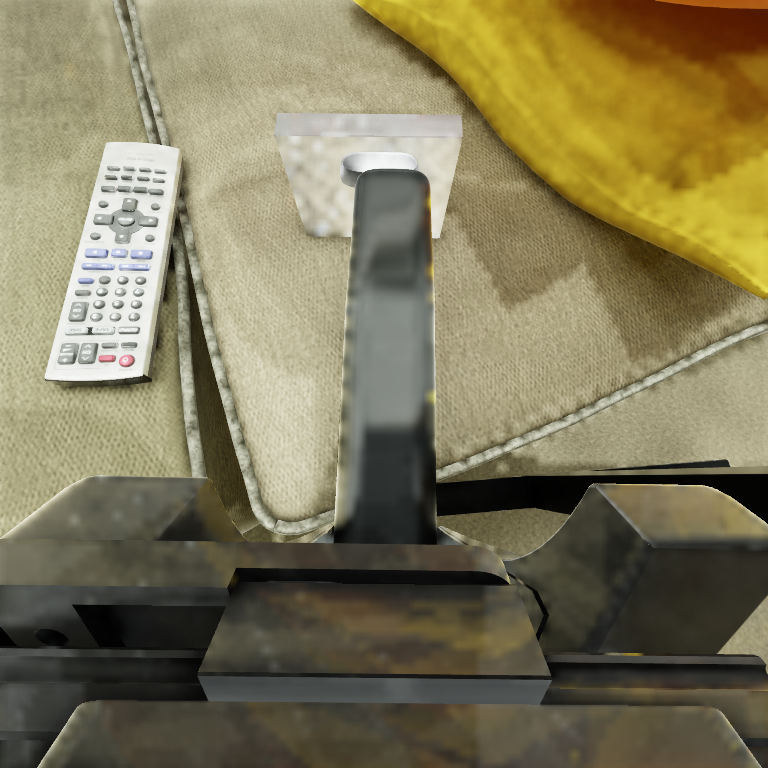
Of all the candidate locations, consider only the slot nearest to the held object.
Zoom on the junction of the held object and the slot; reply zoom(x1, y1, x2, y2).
zoom(190, 60, 620, 490)
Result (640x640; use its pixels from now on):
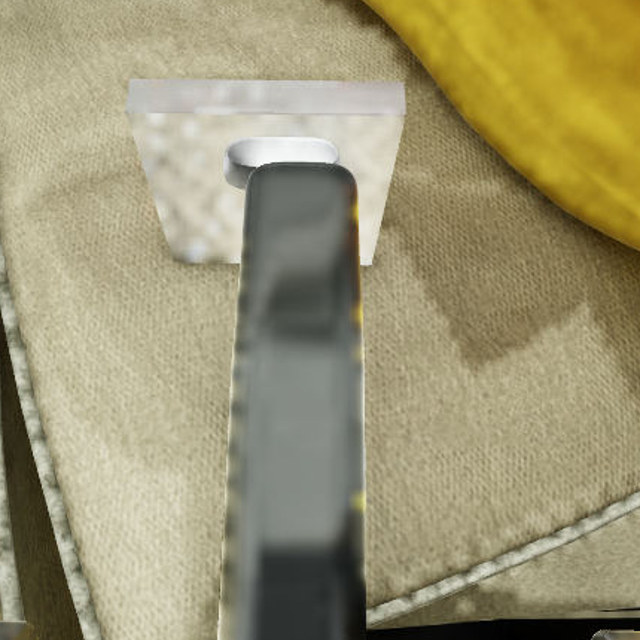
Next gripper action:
Swing the held object's tail end 8° toward the camera, pivoting on its leading end. Shift the held object 7.9 mm left and 2.0 mm toward the camera. Then guide it straight in.
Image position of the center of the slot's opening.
(281, 166)
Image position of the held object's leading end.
(302, 177)
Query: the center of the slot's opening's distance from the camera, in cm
21.1 cm
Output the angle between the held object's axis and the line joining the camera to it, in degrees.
48°
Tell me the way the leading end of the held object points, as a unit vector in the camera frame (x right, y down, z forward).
[0.02, -0.99, 0.15]
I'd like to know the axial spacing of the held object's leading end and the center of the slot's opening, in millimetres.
2.6 mm
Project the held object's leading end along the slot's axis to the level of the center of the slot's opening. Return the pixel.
(302, 172)
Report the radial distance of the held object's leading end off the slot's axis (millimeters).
8.1 mm
